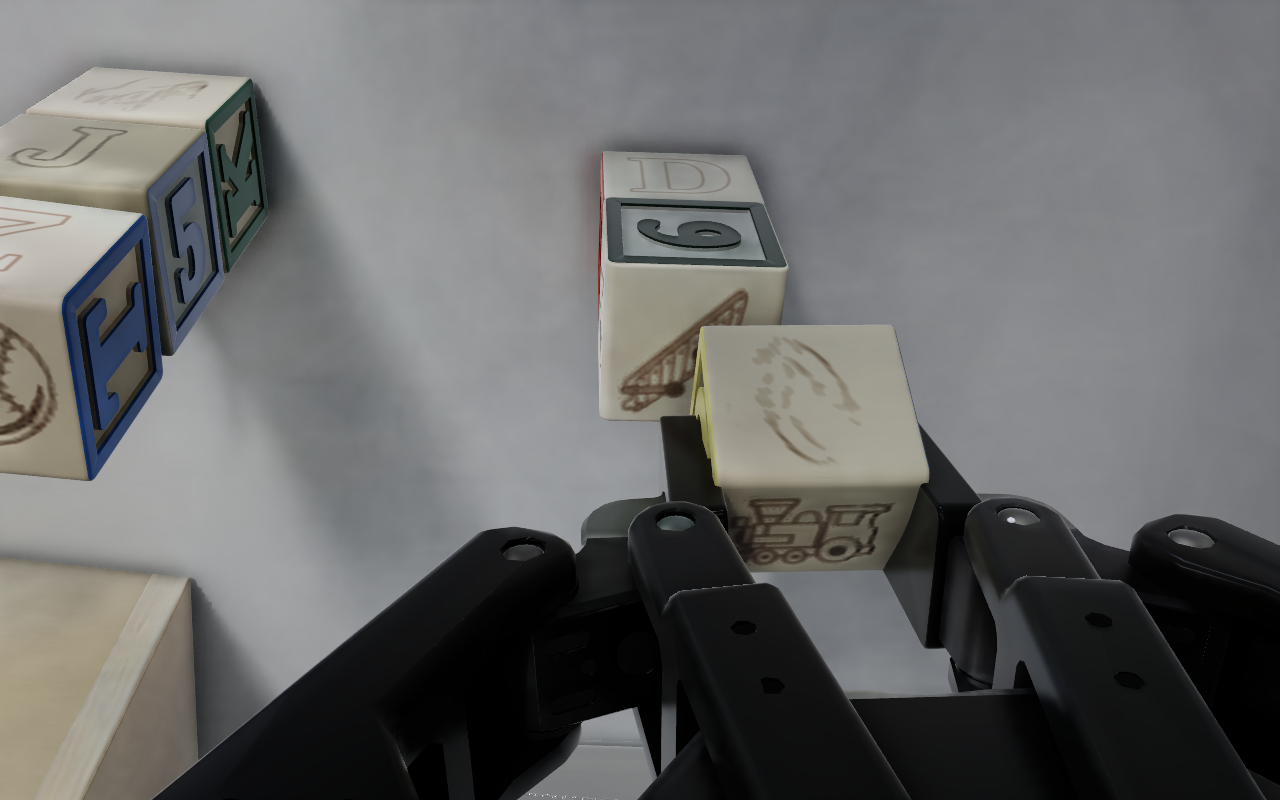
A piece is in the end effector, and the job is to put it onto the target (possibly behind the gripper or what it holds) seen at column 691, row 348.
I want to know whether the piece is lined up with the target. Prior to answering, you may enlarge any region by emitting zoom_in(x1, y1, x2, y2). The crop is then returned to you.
zoom_in(440, 60, 1030, 650)
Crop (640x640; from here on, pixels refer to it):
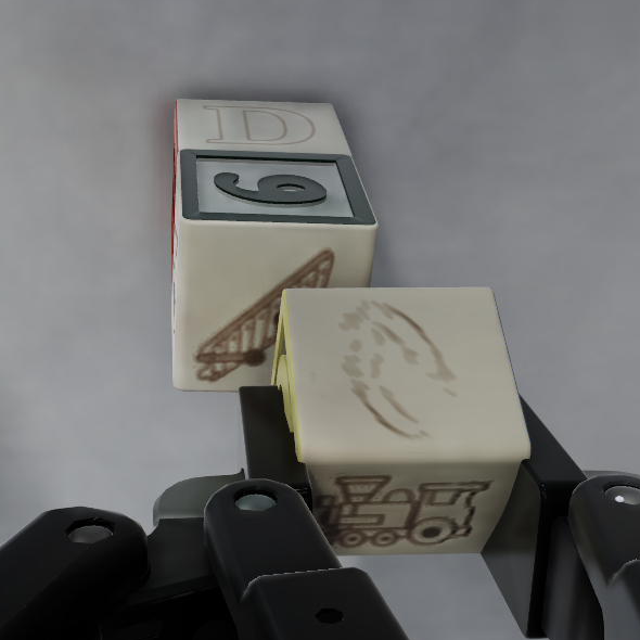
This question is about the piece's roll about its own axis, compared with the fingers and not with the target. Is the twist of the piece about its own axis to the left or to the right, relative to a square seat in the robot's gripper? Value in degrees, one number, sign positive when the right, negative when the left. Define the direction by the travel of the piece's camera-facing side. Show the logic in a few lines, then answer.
Across its leading end, its midline runs from (275, 344) to (470, 342)
Square in the fingers, that would run from (274, 345) to (471, 341)
So it's rolled about 1° to the right
Answer: 1
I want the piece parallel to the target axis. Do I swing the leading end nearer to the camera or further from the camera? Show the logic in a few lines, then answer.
If it were straight, the piece would be seen about 33° from end-on
It's seen about 53° from end-on
Its back end leans 53 - 33 = 20° further from the camera, so its leading end points nearer to the camera
Answer: further
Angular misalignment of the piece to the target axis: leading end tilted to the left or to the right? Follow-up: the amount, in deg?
right, 5 degrees
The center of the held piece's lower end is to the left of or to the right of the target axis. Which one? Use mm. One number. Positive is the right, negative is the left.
13.8
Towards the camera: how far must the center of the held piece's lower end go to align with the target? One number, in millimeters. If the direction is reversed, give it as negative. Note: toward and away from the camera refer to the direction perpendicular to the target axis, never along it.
5.5
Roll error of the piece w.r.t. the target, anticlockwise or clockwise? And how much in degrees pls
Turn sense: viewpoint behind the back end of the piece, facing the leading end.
anticlockwise, 2 degrees
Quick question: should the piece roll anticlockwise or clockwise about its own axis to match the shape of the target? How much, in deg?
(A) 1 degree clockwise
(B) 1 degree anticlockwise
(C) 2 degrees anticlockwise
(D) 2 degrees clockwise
D
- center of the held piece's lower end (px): (373, 343)
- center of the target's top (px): (272, 312)
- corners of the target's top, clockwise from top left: (180, 219), (381, 225), (355, 397), (172, 393)
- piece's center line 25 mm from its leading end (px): (395, 486)
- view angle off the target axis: 30 degrees
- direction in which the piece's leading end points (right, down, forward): [-0.04, -0.80, 0.60]
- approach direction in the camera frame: [-0.04, -0.53, 0.84]
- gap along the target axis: 7.0 mm
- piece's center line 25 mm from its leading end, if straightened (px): (404, 441)
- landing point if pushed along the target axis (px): (366, 320)
